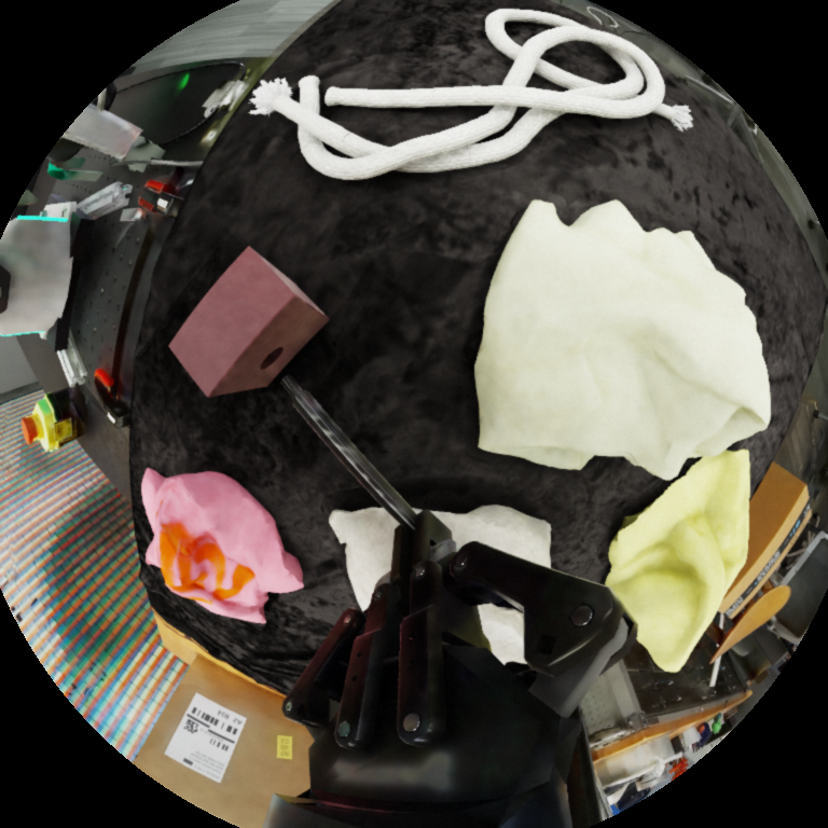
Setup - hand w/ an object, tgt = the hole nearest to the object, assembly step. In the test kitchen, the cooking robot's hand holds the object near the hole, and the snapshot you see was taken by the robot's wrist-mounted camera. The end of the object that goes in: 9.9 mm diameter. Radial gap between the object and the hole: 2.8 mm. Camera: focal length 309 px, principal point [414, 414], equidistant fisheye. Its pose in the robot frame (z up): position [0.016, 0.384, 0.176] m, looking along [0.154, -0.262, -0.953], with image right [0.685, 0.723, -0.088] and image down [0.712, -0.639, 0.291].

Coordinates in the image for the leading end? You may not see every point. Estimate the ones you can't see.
[285, 378]
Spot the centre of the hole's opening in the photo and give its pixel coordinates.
[271, 358]
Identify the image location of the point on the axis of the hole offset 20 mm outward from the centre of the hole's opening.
[297, 386]
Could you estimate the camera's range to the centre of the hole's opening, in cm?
16.1 cm
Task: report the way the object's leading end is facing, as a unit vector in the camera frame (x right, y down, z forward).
[-0.66, -0.75, -0.03]
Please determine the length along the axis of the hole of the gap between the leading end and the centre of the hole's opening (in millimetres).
13 mm
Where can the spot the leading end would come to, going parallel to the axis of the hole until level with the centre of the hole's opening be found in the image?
[268, 360]
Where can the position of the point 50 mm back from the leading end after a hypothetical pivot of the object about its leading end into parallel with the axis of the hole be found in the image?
[355, 451]
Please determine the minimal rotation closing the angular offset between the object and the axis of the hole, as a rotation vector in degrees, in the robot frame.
[0, 7, 1]
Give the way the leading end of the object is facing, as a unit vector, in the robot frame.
[-0.99, 0.01, -0.13]
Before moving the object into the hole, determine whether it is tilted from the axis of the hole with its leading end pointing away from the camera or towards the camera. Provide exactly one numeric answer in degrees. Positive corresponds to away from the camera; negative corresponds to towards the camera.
6
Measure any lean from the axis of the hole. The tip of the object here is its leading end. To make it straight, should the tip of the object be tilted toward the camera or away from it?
The tip should be tilted 6° toward the camera.
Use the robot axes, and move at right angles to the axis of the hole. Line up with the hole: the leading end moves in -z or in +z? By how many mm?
-z, 2 mm
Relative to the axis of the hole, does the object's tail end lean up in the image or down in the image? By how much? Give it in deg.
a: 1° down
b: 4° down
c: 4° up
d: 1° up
b
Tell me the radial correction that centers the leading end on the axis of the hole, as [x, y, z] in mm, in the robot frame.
[0.0, 0.9, -2.4]
